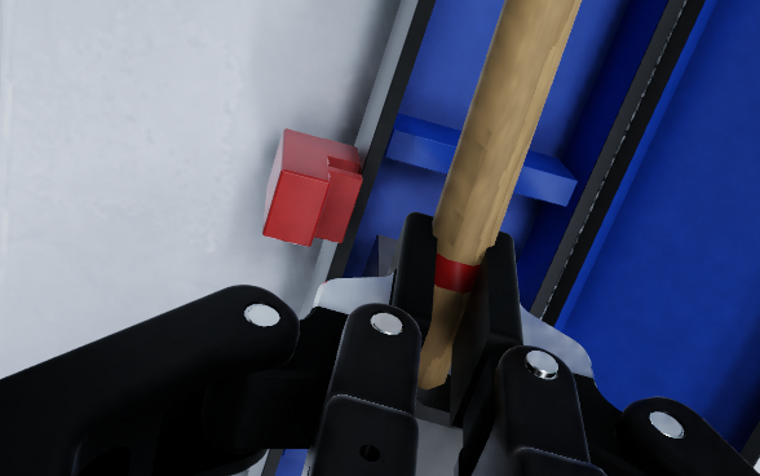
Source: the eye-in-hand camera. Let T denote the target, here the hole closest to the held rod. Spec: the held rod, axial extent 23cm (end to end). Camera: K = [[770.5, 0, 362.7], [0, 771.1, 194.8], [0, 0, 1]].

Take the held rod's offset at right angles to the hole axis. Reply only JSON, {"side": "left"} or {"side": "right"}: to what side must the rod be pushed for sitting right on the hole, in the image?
{"side": "right"}
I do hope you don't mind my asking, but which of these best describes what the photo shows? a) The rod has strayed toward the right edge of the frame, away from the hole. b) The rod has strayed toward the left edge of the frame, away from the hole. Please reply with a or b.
b
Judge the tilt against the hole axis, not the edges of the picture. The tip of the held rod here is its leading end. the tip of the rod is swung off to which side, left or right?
right
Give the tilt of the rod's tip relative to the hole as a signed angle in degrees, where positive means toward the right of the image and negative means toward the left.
+3°
